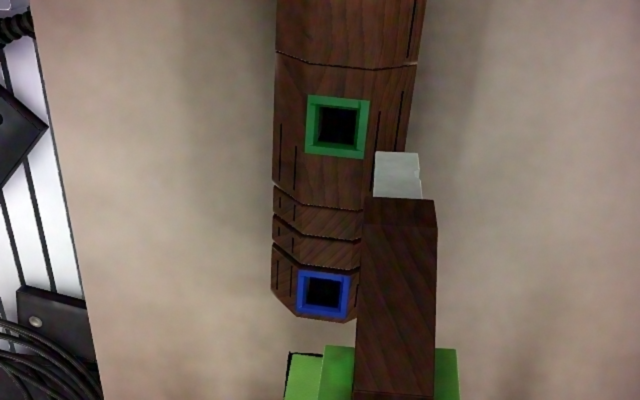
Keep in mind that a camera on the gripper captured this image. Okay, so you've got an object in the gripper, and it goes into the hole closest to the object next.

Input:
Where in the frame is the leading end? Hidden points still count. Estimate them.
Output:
(395, 165)
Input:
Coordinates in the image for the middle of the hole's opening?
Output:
(336, 127)
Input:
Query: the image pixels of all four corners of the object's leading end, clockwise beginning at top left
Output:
(379, 149), (413, 150), (411, 181), (377, 179)
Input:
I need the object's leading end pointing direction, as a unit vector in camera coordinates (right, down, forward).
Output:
[0.11, -0.51, 0.85]
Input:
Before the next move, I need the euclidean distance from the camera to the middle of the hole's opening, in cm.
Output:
18.3 cm
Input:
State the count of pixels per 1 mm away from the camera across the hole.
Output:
2.8
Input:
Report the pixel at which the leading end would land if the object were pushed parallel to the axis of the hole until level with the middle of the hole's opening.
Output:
(395, 135)
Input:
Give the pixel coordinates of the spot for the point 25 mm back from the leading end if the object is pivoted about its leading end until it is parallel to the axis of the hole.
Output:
(394, 202)
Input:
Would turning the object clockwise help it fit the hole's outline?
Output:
Yes.
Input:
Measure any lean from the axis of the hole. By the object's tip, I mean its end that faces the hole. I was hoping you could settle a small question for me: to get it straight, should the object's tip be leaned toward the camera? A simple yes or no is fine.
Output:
No
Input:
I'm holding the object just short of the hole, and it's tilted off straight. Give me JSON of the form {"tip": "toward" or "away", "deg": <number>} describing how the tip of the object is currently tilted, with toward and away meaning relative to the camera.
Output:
{"tip": "toward", "deg": 5}
